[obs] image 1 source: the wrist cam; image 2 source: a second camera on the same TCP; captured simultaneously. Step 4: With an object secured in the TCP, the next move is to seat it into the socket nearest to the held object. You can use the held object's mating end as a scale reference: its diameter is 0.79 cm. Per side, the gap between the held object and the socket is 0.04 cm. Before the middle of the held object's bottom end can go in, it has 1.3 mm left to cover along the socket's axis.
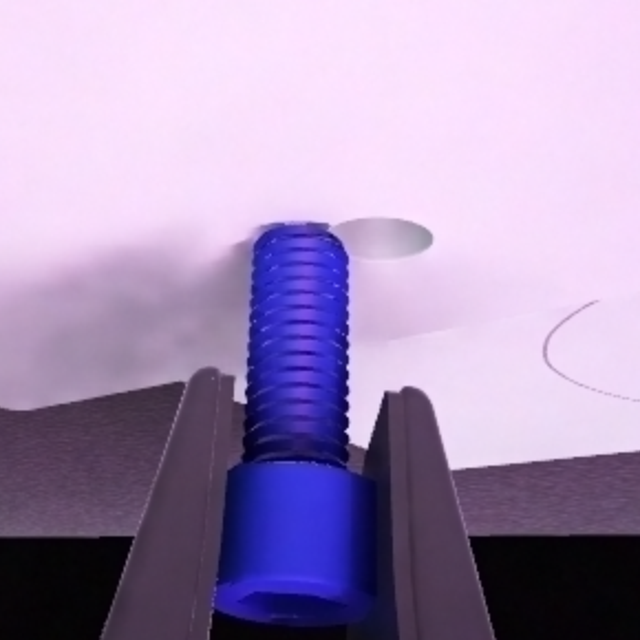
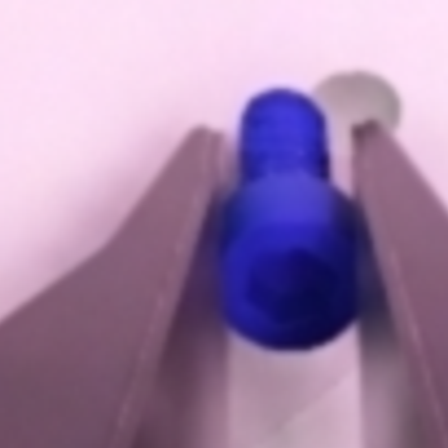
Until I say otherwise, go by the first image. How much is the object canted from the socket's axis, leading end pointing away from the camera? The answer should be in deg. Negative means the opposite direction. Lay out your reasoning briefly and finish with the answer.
If it were straight, the object would be seen about 67° from end-on
It's seen about 59° from end-on
Its back end leans 67 - 59 = 8° closer to the camera, so its leading end points farther from the camera
Answer: 8
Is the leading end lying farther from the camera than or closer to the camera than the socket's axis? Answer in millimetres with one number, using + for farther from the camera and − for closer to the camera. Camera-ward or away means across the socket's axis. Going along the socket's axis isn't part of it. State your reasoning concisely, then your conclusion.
The first image: leading end at [300, 250], socket at [378, 241]
The second image: leading end at [282, 126], socket at [352, 113]
Let g be the gap along the axis, d the offset away from the first image's camera, and s the offset to the right in the first image
s ≈ -6.4 mm
In the first image it looks 0.8 mm out along the axis: 0.92 g + 0.4 d + 0.02 s = 0.8
In the second image it looks 0.4 mm out along the axis: 0.56 g + 0.83 d - 0.04 s = 0.4
Solving: g = 1.3 mm, d = -0.7 mm
Answer: -0.7
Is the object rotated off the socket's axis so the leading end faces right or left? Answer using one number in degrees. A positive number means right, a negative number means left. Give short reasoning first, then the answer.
Leading end at [300, 250]
20 mm back along its center line: [294, 490]
If it were straight, that would be at [293, 500]
The difference has a component of 2.2 px right
At about 13.76 px/mm, that's 2.2 / 13.76 = 0.2 mm
Its back end leans asin(0.2 / 20) = 1° that way, so its leading end points left
Answer: -1
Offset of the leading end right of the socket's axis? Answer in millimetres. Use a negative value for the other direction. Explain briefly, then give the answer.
Leading end at [300, 250], socket at [378, 241]
Gap along the axis ≈ 1.3 mm
Pushed straight in, it lands at [301, 236]
Its miss has a component of 77.1 px left
Scale that way ≈ 12.07 px/mm
Offset = 77.1 / 12.07 = 6.4 mm
Answer: -6.4
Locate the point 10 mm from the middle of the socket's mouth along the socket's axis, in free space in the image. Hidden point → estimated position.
[379, 357]
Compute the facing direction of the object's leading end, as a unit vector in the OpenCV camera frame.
[0.07, -0.81, 0.59]
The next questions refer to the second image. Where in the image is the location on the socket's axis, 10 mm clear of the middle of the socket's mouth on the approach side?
[360, 178]
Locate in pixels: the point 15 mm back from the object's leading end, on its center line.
[286, 207]
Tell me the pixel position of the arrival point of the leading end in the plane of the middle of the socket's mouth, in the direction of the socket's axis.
[282, 119]
